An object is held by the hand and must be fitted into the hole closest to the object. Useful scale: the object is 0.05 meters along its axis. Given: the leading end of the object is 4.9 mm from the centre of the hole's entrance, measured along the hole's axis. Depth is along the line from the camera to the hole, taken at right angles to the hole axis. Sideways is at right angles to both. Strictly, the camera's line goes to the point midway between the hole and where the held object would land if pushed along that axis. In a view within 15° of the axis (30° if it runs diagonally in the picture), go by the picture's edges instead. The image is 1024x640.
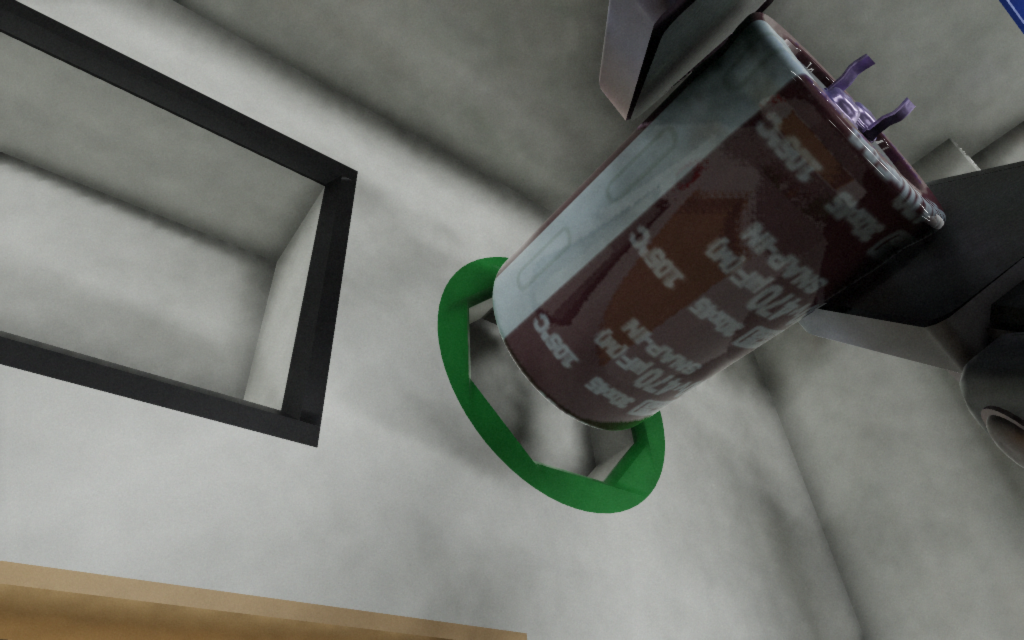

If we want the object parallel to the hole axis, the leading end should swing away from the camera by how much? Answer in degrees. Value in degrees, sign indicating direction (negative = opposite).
1
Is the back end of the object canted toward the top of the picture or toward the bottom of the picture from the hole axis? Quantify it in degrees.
0°
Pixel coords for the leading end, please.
(570, 342)
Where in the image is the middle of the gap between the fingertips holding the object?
(760, 176)
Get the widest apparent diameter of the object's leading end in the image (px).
207
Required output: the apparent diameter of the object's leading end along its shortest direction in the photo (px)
111
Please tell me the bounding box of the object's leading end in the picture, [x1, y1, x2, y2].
[487, 260, 644, 434]
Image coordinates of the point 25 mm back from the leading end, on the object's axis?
(701, 235)
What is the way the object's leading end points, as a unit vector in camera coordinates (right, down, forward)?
[-0.60, 0.55, 0.57]
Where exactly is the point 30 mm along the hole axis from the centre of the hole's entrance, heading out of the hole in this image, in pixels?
(714, 251)
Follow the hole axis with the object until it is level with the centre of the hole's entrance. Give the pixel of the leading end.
(549, 359)
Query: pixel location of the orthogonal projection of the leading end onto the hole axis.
(582, 355)
